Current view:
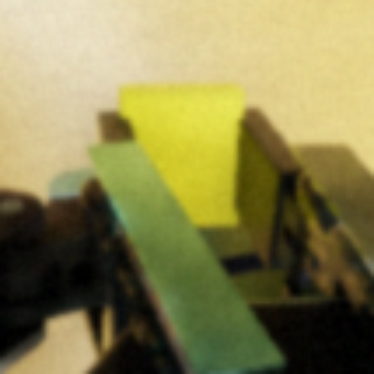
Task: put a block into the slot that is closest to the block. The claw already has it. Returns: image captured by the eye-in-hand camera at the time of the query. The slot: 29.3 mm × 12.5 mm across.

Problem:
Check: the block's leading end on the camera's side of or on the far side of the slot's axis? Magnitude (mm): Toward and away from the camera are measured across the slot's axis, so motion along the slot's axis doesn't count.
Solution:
Can't tell exactly from this view: somewhere between 5 mm to the camera's side and 6 mm to the far side. I'd look again from closer, or from another side.
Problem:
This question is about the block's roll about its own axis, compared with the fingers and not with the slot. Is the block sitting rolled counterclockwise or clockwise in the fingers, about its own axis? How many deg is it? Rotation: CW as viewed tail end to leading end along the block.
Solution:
clockwise, 5.2°
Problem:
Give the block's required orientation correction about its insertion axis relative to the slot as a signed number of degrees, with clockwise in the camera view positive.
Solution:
-10.8°
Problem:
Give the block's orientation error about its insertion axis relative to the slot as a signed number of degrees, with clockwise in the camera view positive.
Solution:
10.8°
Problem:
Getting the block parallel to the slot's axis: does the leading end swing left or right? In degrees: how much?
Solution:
right, 8.8°
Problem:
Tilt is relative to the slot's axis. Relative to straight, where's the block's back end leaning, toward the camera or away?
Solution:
It's leaning toward the camera.
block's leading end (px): (176, 219)
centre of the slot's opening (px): (250, 262)
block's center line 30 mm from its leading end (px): (178, 97)
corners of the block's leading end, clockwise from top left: (118, 211), (230, 212), (238, 227), (119, 226)
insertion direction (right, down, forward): [0.15, 0.98, 0.09]
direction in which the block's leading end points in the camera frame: [0.01, 0.98, 0.20]
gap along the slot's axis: 13 mm
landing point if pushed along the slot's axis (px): (183, 272)
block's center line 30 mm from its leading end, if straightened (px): (159, 97)
